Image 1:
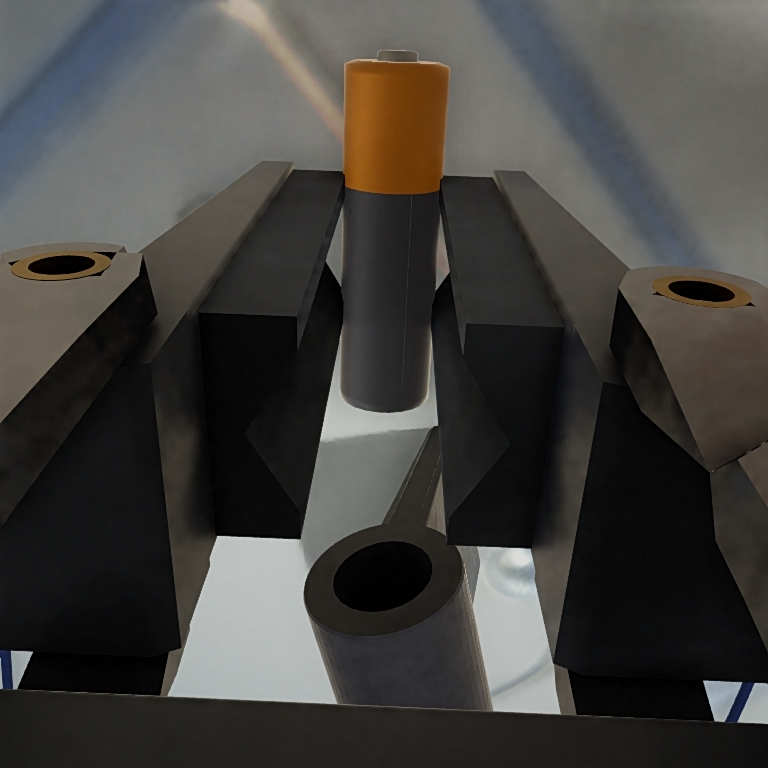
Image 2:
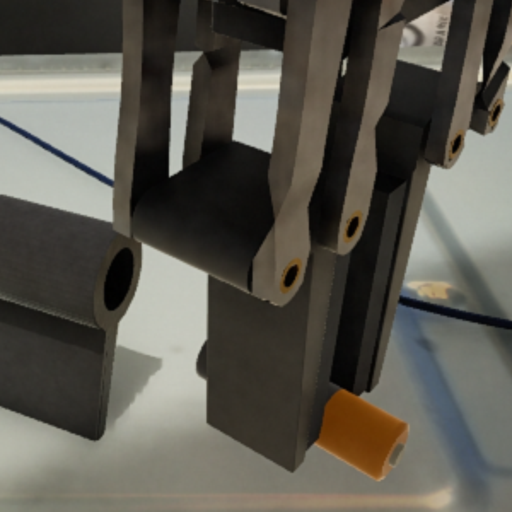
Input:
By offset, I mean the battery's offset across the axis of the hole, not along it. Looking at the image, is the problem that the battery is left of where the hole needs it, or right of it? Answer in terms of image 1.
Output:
It's right of it.
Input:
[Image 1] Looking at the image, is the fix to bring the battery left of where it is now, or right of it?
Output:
The fix is to bring it left.
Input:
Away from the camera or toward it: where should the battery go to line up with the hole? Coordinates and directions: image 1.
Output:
Toward it
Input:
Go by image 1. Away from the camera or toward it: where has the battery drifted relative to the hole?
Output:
Away from it
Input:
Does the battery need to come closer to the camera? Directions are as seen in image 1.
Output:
Yes.
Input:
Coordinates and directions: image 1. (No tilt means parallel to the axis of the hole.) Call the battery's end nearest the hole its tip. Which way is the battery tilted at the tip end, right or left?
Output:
Left
